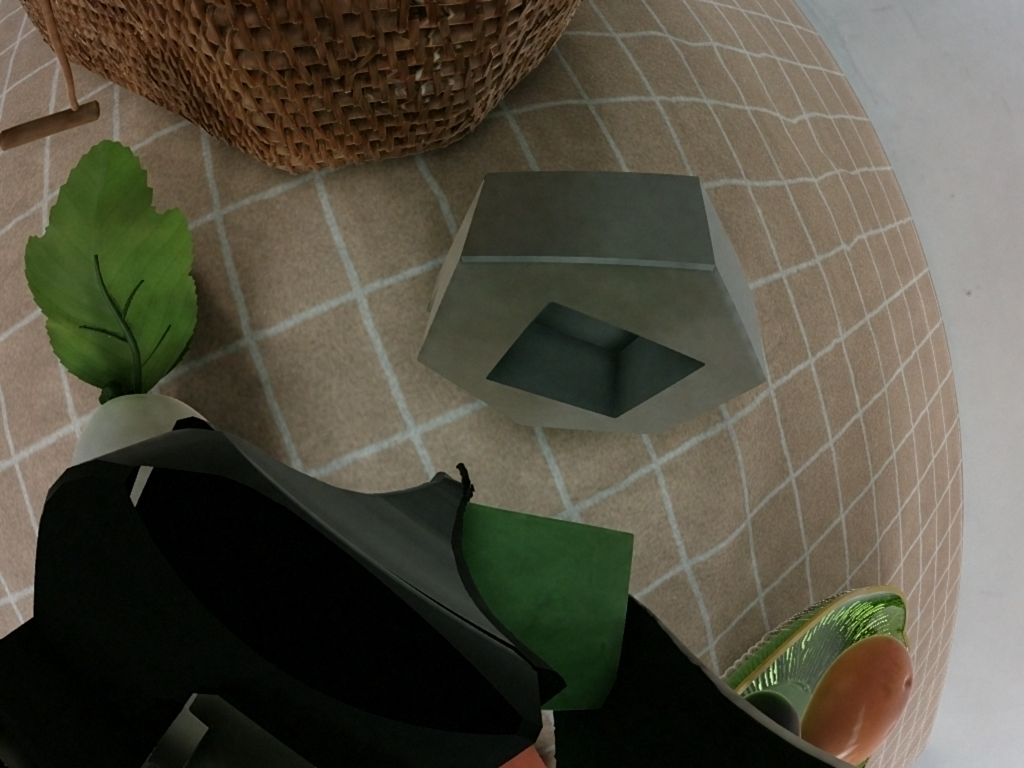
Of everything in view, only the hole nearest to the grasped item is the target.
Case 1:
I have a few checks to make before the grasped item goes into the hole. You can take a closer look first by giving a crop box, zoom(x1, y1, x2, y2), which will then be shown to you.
zoom(300, 220, 840, 760)
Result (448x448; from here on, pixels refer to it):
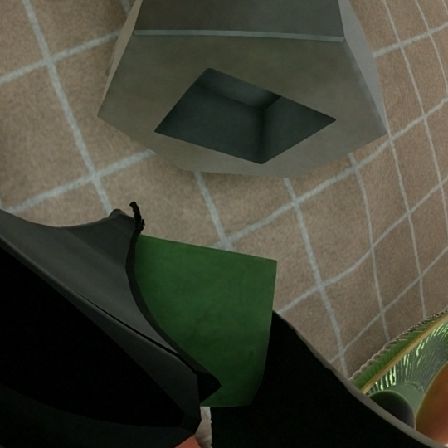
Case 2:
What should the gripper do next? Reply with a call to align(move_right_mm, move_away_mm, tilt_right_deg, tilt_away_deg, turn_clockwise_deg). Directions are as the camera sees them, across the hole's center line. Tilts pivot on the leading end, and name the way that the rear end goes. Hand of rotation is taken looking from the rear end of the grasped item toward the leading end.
align(11.2, -5.1, 0, 0, 0)
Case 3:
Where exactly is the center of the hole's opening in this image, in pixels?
(239, 125)
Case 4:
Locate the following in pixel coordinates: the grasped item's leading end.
(179, 251)
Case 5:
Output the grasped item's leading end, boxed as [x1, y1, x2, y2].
[98, 225, 279, 266]
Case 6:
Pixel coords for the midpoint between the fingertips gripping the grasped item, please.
(180, 289)
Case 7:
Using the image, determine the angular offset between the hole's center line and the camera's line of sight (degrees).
61
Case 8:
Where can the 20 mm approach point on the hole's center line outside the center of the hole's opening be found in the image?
(233, 198)
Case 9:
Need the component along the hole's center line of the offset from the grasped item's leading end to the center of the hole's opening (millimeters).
33.5
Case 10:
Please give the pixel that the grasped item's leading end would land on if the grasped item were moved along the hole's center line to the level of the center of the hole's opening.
(197, 130)
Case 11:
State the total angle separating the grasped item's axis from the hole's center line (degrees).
0
